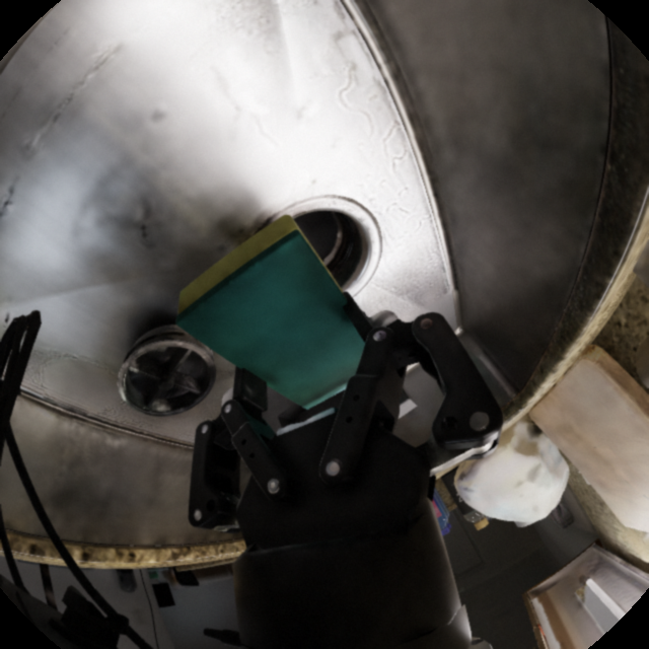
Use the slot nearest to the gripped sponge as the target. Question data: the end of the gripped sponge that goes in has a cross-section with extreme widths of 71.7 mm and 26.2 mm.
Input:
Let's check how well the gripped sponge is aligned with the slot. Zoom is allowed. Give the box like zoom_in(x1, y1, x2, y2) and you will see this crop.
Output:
zoom_in(130, 250, 490, 610)
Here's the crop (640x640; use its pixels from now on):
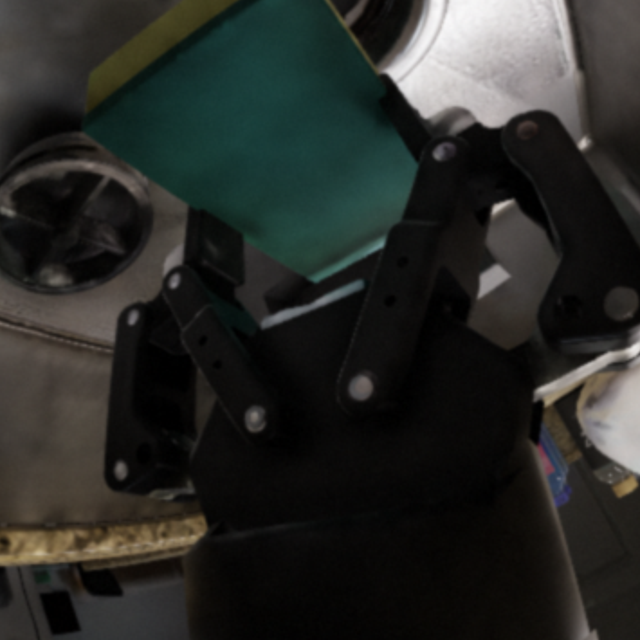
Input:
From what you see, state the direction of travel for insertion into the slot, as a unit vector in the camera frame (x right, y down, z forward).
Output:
[0.47, 0.44, 0.77]
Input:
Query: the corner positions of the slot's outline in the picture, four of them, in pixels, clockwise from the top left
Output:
(262, 293), (383, 211), (410, 259), (280, 342)
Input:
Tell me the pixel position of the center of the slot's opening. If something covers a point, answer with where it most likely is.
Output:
(330, 278)
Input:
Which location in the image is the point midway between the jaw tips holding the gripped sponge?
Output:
(297, 130)
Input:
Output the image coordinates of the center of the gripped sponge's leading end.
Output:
(376, 222)
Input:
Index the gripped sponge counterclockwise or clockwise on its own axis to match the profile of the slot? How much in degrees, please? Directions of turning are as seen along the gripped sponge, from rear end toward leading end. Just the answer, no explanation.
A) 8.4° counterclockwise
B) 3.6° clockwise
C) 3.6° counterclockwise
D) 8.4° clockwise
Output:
C
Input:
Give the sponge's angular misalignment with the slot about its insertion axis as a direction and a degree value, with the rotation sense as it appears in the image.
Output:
clockwise 3.6 deg
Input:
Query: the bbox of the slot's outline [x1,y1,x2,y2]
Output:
[262, 211, 410, 342]
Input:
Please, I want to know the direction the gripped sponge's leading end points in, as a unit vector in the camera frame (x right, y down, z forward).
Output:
[0.45, 0.52, 0.73]
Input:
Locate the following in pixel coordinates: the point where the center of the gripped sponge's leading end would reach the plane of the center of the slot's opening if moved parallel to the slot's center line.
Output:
(382, 226)
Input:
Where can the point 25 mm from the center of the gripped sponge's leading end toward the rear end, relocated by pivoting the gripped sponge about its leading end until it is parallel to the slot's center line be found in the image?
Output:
(349, 203)
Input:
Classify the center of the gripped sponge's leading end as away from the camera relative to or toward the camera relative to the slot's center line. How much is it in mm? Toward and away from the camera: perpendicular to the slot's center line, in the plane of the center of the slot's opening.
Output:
11.1 mm toward
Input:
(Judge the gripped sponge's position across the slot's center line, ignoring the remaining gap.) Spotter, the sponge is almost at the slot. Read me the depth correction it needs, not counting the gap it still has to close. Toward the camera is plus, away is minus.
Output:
-11.1 mm
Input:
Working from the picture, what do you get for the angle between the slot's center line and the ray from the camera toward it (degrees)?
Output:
32.6
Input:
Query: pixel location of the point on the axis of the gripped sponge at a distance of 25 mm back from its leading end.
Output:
(351, 197)
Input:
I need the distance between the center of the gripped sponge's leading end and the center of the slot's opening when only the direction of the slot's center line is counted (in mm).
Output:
6.4
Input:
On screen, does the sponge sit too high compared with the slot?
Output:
Yes
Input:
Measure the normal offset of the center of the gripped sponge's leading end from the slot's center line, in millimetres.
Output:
33.5
